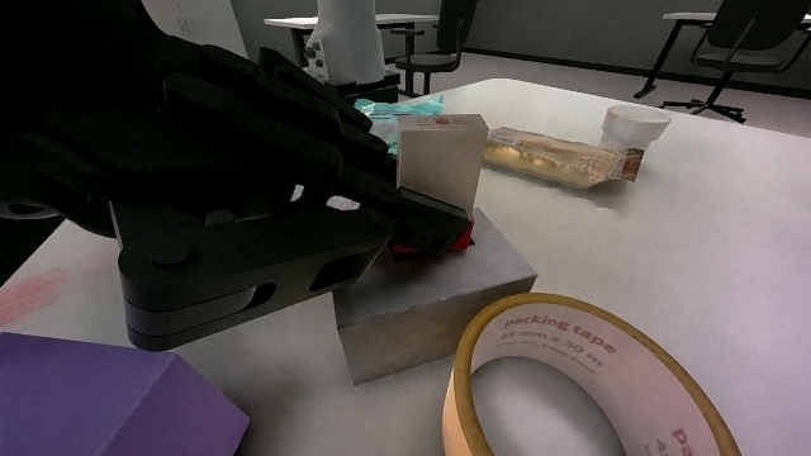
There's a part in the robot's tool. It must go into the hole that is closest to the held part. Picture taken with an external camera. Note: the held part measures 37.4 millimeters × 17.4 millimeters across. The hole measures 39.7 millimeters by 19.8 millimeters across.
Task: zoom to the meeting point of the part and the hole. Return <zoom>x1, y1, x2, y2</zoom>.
<zoom>360, 60, 630, 330</zoom>
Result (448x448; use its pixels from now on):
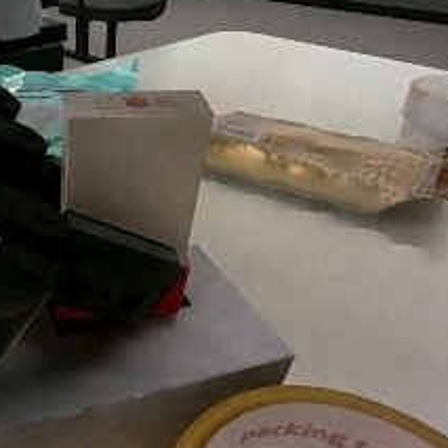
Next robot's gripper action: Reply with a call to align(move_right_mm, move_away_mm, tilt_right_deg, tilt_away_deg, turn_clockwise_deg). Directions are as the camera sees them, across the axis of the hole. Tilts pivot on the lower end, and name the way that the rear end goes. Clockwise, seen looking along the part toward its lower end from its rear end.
align(0.2, 0.1, -2, 6, -13)
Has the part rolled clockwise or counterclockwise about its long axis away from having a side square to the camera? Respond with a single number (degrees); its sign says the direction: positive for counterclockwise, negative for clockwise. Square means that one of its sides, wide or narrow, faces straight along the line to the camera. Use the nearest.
12
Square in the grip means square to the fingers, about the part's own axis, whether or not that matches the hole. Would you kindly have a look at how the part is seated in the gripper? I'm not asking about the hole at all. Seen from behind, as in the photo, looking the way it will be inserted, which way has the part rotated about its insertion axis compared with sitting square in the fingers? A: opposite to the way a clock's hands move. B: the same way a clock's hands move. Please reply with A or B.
B
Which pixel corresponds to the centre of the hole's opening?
(115, 297)
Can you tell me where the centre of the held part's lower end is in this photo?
(114, 295)
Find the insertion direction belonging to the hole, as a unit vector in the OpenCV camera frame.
[0.00, 0.77, 0.64]
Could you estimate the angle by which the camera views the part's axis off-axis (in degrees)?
43
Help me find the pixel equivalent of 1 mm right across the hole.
3.1
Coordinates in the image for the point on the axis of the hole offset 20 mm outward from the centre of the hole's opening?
(118, 247)
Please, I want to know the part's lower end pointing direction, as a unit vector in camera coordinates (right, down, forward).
[-0.02, 0.70, 0.71]
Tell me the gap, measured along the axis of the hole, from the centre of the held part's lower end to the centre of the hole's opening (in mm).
1.2
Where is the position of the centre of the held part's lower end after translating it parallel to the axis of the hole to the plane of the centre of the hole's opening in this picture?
(114, 298)
